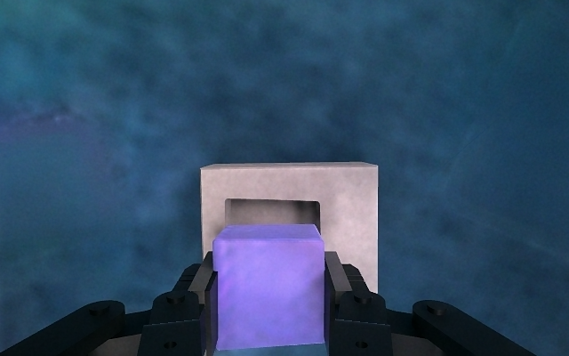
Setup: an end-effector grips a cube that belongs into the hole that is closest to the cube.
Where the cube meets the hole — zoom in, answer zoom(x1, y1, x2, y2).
zoom(200, 176, 380, 356)
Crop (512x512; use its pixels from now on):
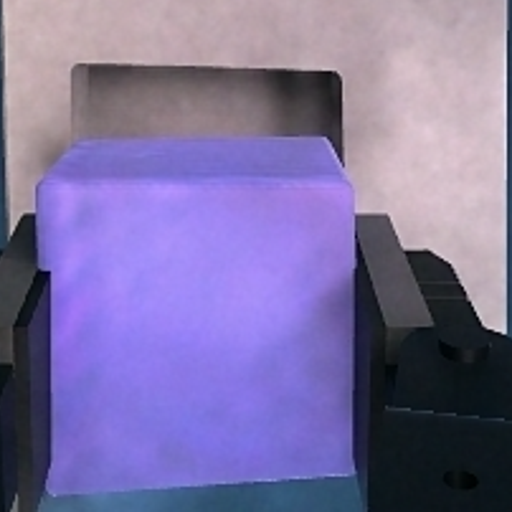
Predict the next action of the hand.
Shift the cube 5.6 mm toward the top of the picture. Then slide it straight in.
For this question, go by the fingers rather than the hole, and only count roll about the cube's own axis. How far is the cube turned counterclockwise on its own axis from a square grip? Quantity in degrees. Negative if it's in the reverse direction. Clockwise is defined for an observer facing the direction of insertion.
+3
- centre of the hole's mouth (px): (207, 194)
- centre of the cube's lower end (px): (206, 255)
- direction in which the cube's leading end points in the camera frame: [-0.01, -0.05, 1.00]
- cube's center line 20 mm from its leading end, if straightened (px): (202, 301)
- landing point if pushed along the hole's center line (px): (208, 229)
